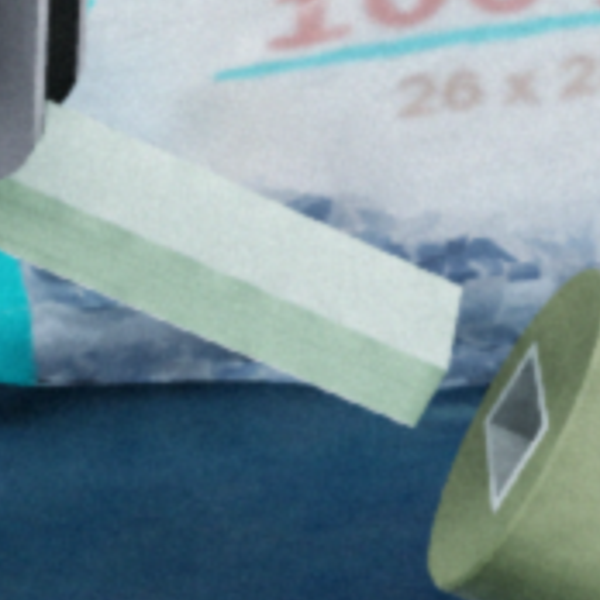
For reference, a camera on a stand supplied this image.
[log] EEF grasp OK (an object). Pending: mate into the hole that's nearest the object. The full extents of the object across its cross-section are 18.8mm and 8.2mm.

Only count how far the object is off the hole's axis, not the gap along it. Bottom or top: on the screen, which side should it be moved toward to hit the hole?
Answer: bottom

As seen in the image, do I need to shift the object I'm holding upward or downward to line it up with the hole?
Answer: downward

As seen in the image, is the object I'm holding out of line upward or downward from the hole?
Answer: upward

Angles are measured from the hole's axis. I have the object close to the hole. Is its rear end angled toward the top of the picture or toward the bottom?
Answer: Bottom

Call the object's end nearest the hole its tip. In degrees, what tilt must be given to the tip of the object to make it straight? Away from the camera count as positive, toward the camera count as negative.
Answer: +3°

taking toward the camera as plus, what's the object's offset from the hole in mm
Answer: -3.8 mm
